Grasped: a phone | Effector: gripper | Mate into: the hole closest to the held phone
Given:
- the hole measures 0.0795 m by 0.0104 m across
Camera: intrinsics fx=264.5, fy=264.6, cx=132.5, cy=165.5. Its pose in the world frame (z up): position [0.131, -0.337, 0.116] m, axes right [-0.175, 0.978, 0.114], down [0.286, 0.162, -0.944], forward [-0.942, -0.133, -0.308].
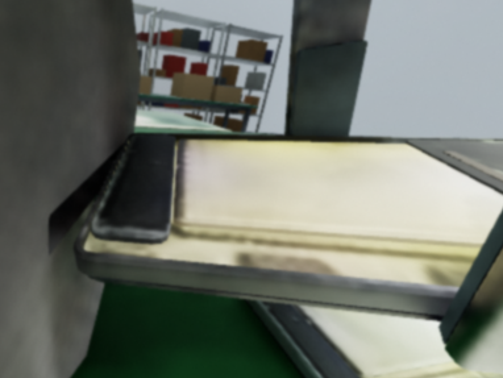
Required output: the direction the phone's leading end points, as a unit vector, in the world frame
[0.00, -0.99, -0.13]
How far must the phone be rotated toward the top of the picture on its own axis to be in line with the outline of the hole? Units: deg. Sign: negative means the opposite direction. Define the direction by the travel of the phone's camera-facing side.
+11
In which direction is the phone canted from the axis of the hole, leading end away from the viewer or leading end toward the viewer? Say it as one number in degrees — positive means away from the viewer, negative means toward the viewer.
+3
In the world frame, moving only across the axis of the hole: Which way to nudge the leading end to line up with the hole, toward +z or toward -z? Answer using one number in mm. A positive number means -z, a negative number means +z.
0
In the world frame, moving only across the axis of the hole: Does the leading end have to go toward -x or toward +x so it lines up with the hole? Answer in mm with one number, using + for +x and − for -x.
-2
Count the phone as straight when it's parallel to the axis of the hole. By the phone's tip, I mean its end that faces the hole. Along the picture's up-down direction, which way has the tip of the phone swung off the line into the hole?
Downward
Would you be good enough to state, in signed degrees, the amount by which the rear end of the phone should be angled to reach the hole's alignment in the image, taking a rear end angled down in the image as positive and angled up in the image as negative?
+7°
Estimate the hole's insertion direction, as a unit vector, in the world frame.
[0.00, -1.00, 0.00]
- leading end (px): [110, 180]
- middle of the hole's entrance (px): [101, 177]
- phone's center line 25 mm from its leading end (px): [182, 184]
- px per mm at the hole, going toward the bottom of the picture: 2.8
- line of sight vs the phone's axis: 76°
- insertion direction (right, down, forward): [-0.98, -0.16, 0.13]
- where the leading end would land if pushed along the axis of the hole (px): [99, 179]
